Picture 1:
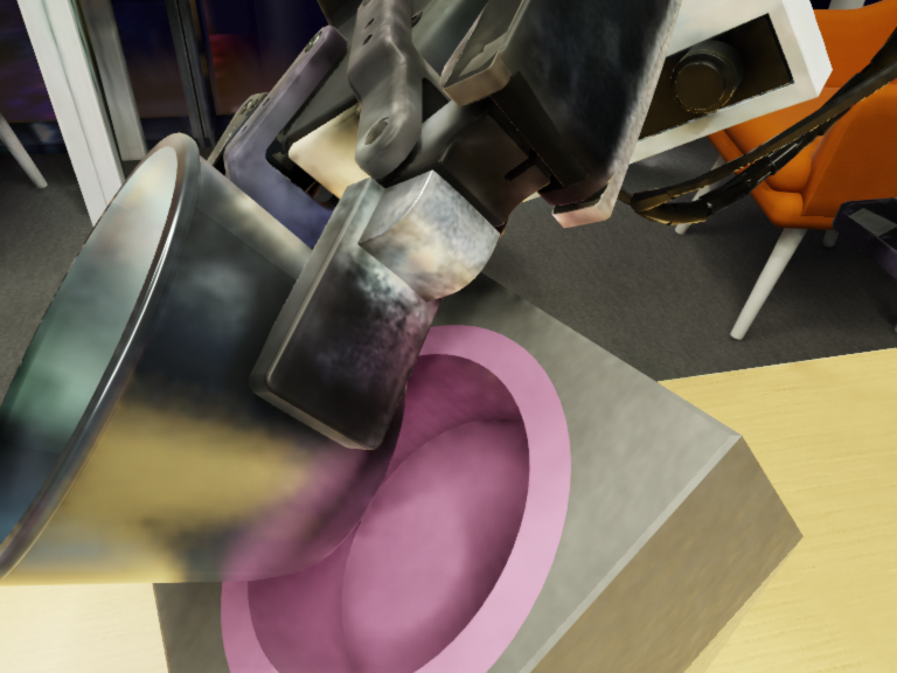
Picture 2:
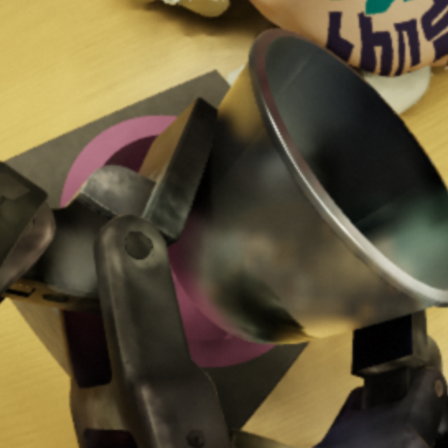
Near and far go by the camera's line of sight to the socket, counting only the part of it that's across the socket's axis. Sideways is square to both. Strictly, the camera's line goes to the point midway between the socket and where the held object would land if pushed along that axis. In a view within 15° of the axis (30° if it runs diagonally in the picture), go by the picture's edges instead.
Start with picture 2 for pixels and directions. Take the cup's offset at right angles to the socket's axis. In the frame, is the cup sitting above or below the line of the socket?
Below
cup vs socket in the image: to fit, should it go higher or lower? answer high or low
high
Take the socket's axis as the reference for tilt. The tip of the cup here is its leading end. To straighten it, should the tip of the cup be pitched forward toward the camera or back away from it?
The tip should be pitched back away from the camera.
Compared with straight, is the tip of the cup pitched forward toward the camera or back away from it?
The tip is pitched forward toward the camera.
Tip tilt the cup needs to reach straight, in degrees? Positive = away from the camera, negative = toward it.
+13°
